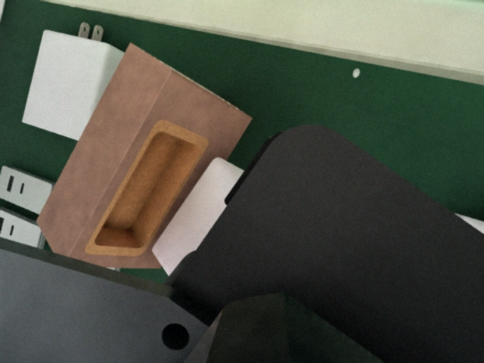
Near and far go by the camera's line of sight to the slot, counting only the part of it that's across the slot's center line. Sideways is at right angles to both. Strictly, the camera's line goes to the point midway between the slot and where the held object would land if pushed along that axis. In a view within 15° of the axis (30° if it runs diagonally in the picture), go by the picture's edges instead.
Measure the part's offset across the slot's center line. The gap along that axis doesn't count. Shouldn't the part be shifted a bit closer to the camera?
Yes

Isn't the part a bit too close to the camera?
No

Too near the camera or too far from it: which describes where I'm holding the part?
Too far from it.

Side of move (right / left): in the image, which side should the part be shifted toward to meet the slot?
Left

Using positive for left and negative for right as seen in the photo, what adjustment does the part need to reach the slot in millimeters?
+11.1 mm

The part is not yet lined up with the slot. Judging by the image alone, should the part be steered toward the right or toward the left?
Toward the left

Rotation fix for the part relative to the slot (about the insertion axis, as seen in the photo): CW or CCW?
CCW

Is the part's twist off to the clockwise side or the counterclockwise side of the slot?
clockwise

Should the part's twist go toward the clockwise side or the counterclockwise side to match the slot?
counterclockwise

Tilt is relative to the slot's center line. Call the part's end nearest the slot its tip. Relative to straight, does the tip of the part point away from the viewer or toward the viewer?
away

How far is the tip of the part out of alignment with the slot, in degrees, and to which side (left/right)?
3 degrees, right
